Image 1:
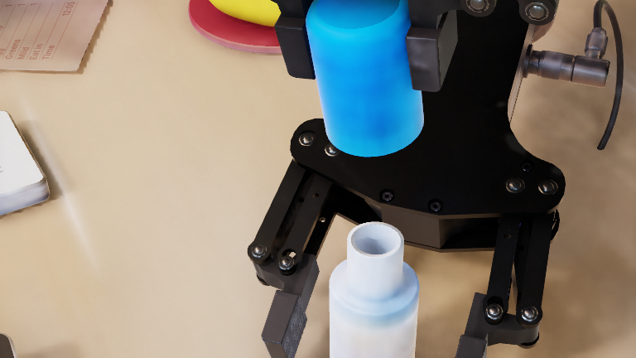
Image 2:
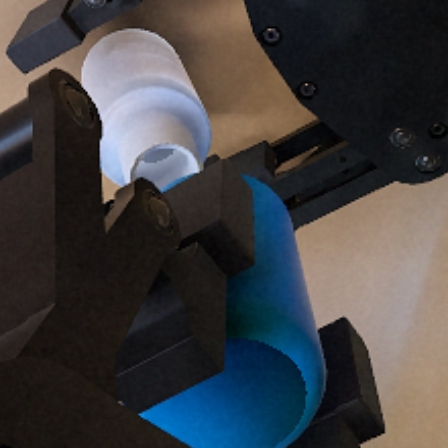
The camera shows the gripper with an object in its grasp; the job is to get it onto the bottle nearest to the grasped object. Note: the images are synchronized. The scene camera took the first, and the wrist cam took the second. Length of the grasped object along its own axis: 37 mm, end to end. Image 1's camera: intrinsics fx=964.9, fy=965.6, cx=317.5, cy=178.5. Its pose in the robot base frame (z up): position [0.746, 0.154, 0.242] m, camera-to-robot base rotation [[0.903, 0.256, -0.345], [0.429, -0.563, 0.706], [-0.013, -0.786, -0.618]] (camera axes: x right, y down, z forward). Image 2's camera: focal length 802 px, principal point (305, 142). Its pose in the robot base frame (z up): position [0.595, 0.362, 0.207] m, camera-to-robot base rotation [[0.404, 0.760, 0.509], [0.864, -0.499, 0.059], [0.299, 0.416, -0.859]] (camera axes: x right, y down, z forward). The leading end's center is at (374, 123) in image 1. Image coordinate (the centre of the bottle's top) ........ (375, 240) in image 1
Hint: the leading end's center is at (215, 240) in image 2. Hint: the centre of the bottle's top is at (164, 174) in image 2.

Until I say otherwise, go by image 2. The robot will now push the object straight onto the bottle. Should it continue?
Not yet. Tilt the object's tail end 9° right and 3° farther from the camera, pivoting on its leading end. Move the object 4.5 mm left and 4.5 mm farther from the camera. Then push it straight on.
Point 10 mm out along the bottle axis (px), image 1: (376, 213)
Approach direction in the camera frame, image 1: [0.01, 0.79, 0.62]
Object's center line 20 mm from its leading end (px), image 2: (220, 315)
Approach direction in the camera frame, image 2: [-0.30, -0.42, 0.86]
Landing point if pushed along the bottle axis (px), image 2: (179, 148)
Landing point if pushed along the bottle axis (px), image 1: (371, 225)

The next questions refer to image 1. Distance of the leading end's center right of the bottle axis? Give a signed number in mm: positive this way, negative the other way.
-1.2

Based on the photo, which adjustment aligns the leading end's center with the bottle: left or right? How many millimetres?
1.2 mm right
